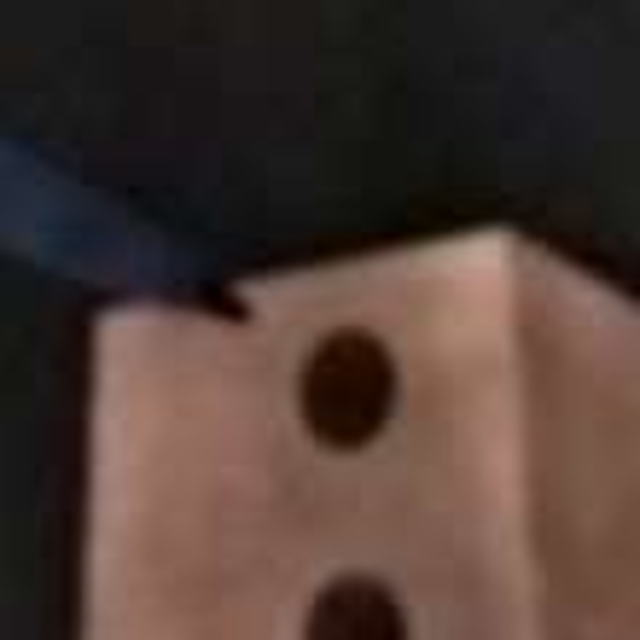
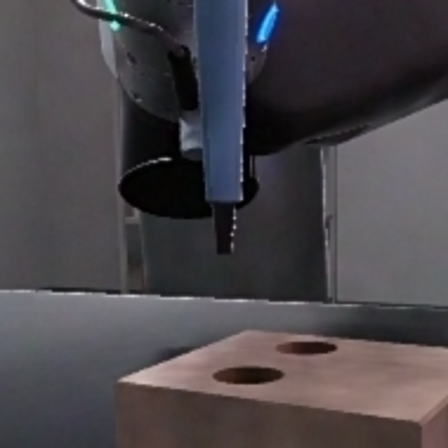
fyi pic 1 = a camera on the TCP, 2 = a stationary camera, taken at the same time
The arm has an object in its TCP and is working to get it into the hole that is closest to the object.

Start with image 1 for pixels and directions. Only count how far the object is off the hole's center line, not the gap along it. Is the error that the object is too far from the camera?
No
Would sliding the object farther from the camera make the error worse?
No
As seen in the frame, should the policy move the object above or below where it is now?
Below
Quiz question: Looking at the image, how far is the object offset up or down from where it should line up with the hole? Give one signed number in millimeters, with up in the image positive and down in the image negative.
+1.8 mm
